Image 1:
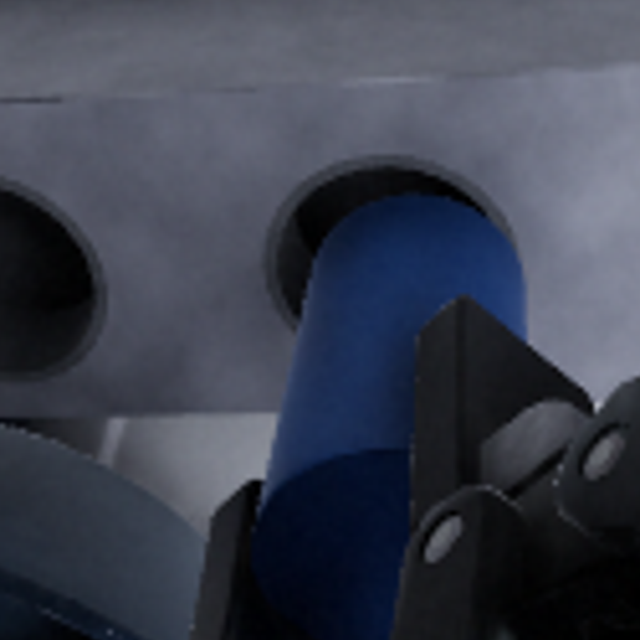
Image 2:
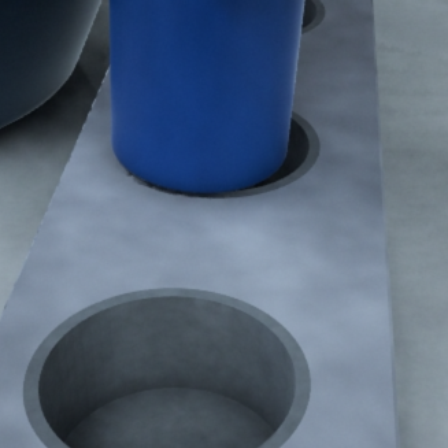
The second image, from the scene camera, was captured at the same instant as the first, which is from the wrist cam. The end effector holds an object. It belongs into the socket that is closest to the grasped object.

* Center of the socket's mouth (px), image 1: [391, 270]
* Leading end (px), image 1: [417, 290]
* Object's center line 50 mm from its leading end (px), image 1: [396, 507]
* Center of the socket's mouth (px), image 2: [217, 141]
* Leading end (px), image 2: [199, 144]
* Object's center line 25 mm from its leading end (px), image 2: [206, 5]
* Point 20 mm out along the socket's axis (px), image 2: [218, 33]
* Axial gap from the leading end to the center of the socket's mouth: 1.3 mm
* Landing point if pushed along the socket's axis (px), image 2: [199, 150]
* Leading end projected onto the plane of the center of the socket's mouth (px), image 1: [418, 285]

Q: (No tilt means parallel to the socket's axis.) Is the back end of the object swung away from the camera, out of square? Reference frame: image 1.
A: No

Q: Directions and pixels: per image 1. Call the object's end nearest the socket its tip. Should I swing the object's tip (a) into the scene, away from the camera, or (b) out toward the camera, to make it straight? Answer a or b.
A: b

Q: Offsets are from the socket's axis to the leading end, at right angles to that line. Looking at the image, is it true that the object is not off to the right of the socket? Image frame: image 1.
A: No

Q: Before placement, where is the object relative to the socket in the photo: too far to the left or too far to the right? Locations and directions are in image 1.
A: It's too far to the right.

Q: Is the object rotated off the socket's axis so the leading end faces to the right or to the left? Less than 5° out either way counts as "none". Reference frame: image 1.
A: none

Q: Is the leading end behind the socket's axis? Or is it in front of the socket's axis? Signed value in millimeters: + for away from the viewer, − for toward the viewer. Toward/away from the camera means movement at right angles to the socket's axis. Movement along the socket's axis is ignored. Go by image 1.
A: 1.8

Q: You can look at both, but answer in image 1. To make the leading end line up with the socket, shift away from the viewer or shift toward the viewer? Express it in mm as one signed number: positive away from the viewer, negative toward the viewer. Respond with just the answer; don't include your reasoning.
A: -1.8

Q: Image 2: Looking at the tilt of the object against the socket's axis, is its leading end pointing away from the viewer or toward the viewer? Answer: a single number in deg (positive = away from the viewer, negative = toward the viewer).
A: 1.9

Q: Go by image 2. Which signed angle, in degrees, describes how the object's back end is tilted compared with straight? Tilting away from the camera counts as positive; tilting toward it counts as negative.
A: -1.9°
